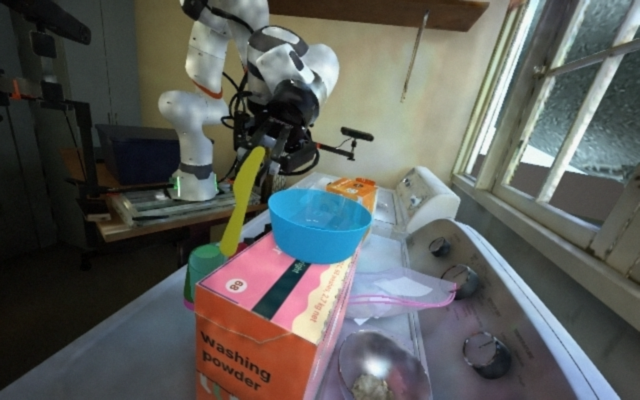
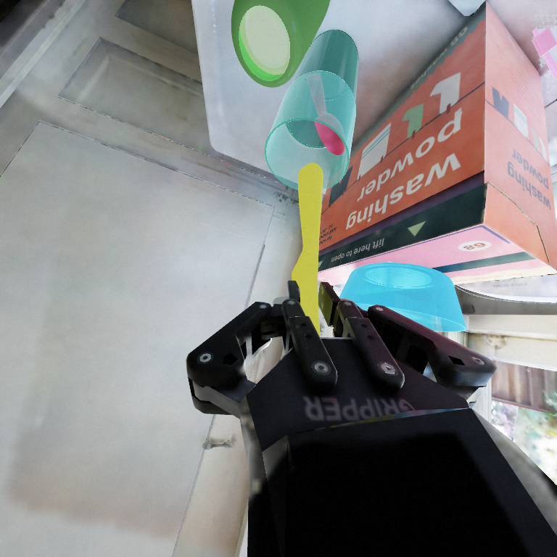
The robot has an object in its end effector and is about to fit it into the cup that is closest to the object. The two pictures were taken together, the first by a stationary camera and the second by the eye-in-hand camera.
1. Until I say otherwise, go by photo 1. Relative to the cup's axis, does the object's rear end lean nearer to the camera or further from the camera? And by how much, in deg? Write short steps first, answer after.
If it were straight, the object would be seen about 56° from end-on
It's seen about 49° from end-on
Its rear end leans 56 - 49 = 7° nearer to the camera, so its leading end points further from the camera
Answer: 7° nearer
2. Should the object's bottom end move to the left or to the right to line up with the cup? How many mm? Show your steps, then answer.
Leading end at (226, 256), cup at (221, 257)
Gap along the axis ≈ 2.0 mm
Pushed straight in, it lands at (226, 257)
Its miss has a component of 5.4 px to the right
Scale that way ≈ 0.71 px/mm
Offset = 5.4 / 0.71 = 7.6 mm
Answer: 7.6 mm left
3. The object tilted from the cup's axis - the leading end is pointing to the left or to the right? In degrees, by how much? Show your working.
Leading end at (226, 256)
50 mm back along its center line: (234, 229)
If it were straight, that would be at (228, 226)
The difference has a component of 5.8 px to the right
At about 0.74 px/mm, that's 5.8 / 0.74 = 7.8 mm
Its rear end leans asin(7.8 / 50) = 9° that way, so its leading end points to the left
Answer: 9° left
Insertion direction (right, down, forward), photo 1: [-0.18, 0.93, 0.32]
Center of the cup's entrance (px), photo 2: (305, 161)
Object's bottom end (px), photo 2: (312, 163)
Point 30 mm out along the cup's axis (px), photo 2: (298, 185)
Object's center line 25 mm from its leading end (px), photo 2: (311, 185)
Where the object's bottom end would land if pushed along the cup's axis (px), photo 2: (312, 161)
